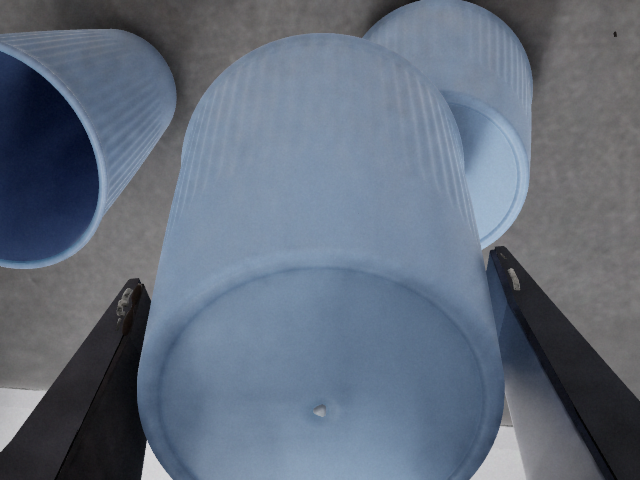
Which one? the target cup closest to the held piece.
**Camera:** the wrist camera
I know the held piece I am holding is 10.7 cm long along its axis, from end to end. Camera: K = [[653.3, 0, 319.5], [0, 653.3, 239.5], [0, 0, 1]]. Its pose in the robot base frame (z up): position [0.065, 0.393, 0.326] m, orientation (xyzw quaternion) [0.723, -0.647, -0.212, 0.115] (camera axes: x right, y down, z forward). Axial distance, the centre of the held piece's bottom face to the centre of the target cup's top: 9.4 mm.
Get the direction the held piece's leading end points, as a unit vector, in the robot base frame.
[-0.03, 0.15, -0.99]
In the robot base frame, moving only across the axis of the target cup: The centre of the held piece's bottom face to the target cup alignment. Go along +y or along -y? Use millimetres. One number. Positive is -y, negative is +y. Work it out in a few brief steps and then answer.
Move right ≈ 33.6 mm, along [-0.09, -1.00, 0.00]
Move farther from the camera ≈ -2.3 mm, along [-1.00, 0.09, 0.00]
y: 33.6 × -1.0 + -2.3 × 0.09 = -33.8 mm
=> 33.8
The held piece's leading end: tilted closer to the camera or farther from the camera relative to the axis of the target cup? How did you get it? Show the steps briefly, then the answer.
Leading end at (322, 177)
50 mm back along its center line: (321, 251)
If it were straight, that would be at (289, 254)
The difference has a component of 8.8 px closer to the camera
At about 3.76 px/mm, that's 8.8 / 3.76 = 2.3 mm
Its tail end leans asin(2.3 / 50) = 3° that way, so its leading end points farther from the camera
=> farther
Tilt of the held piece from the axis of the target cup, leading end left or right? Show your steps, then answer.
Leading end at (322, 177)
50 mm back along its center line: (321, 251)
If it were straight, that would be at (289, 254)
The difference has a component of 31.2 px right
At about 4.28 px/mm, that's 31.2 / 4.28 = 7.3 mm
Its tail end leans asin(7.3 / 50) = 8° that way, so its leading end points left
=> left
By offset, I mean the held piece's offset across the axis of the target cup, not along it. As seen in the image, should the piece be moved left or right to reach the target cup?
Right
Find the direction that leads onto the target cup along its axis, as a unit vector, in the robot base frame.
[0.00, 0.00, -1.00]
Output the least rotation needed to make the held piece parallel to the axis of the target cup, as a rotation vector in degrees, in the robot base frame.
[-9, -2, 0]
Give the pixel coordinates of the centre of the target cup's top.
(434, 182)
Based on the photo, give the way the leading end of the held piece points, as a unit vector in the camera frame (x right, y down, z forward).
[0.01, -0.43, 0.90]
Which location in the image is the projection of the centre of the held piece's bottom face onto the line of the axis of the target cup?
(434, 193)
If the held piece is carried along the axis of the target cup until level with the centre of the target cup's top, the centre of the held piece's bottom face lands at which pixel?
(327, 167)
